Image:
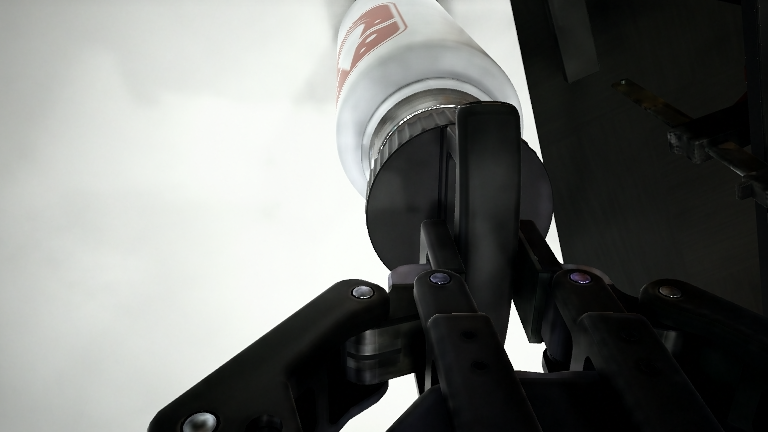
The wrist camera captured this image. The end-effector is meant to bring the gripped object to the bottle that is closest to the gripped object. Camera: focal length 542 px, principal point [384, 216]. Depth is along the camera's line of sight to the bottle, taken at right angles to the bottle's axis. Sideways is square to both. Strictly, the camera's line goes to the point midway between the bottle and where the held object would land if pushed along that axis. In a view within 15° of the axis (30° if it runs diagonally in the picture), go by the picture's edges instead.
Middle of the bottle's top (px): [442, 169]
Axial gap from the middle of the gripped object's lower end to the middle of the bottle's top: 15.3 mm

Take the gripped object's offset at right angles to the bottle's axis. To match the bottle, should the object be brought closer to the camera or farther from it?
Closer

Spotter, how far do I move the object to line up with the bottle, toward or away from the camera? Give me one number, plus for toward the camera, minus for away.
+3.6 mm
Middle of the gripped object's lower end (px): [451, 193]
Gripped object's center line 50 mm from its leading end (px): [474, 250]
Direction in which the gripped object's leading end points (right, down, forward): [-0.03, -0.40, 0.92]

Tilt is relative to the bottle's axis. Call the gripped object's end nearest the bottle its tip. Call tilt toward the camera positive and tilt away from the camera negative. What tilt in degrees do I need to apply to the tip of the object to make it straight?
+7°

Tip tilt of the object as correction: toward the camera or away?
As correction, the tip should be tilted 7° toward the camera.
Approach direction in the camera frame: [-0.07, -0.50, 0.86]
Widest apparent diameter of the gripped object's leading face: 171 px
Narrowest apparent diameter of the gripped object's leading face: 156 px
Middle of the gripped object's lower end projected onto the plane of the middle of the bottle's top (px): [444, 176]
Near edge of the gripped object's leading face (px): [422, 115]
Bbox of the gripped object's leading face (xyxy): [366, 108, 535, 267]
